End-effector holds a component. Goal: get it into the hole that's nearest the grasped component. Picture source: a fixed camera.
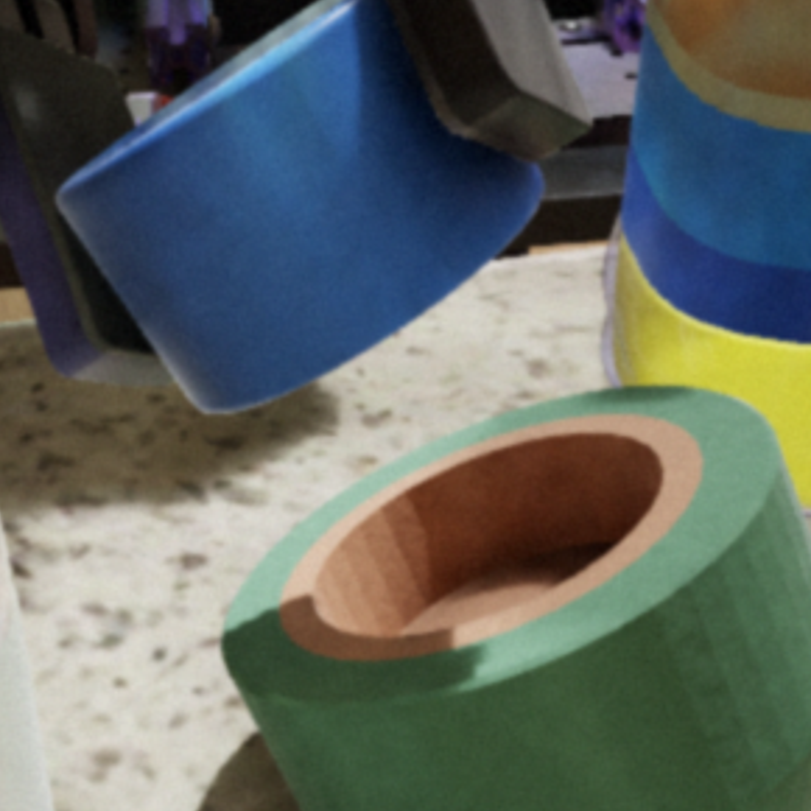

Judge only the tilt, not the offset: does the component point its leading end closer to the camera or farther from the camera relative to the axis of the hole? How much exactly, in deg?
closer, 2°
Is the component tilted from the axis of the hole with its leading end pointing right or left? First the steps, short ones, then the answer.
Leading end at [368, 299]
20 mm back along its center line: [262, 130]
If it were straight, that would be at [287, 117]
The difference has a component of 28.9 px left
At about 10.33 px/mm, that's 28.9 / 10.33 = 2.8 mm
Its tail end leans asin(2.8 / 20) = 8° that way, so its leading end points right
Answer: right
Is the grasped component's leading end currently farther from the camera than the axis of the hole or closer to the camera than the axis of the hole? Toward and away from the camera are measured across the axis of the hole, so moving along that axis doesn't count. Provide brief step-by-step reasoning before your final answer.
Leading end at [368, 299], hole at [481, 528]
Gap along the axis ≈ 33.2 mm
Pushed straight in, it lands at [487, 569]
Its miss has a component of 40.5 px closer to the camera
Scale that way ≈ 3.72 px/mm
Offset = 40.5 / 3.72 = 10.9 mm
Answer: closer
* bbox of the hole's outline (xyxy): [313, 433, 663, 636]
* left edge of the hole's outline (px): [311, 601]
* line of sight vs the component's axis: 78°
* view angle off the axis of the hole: 66°
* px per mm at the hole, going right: 8.7
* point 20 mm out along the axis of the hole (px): [415, 377]
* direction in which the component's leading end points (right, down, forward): [0.55, 0.78, 0.29]
